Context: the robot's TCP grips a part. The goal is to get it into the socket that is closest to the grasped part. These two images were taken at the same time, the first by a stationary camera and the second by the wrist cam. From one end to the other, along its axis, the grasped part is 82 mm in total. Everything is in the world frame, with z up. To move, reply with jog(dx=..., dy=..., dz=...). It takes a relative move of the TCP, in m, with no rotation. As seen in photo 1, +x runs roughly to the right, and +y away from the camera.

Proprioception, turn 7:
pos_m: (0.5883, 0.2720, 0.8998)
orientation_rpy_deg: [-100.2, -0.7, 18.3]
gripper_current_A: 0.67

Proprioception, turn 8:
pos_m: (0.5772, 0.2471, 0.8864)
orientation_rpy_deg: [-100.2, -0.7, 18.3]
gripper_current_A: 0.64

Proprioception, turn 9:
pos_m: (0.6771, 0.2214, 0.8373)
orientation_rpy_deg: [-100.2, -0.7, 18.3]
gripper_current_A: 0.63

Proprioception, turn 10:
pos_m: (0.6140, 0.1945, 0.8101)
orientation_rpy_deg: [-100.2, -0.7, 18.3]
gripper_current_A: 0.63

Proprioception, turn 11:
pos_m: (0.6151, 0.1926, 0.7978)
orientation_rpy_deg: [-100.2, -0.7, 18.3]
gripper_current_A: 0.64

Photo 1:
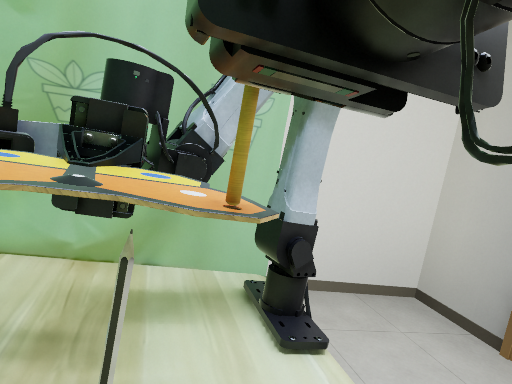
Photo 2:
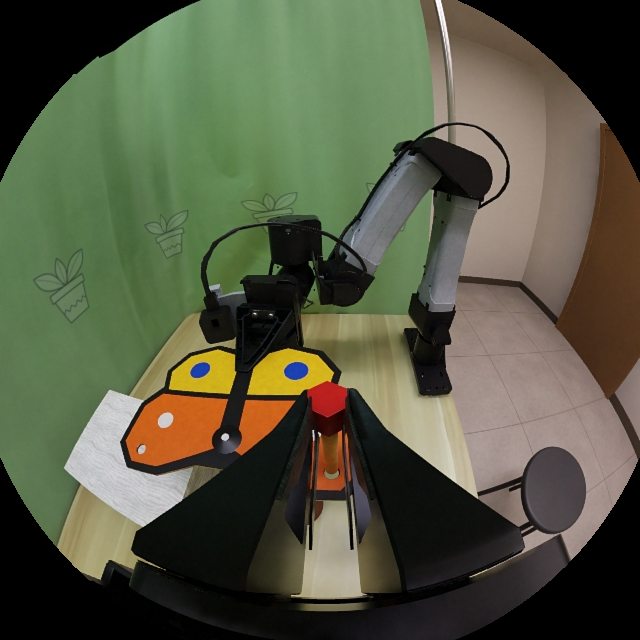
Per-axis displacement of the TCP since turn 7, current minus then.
(0.0268, -0.0794, -0.1020)
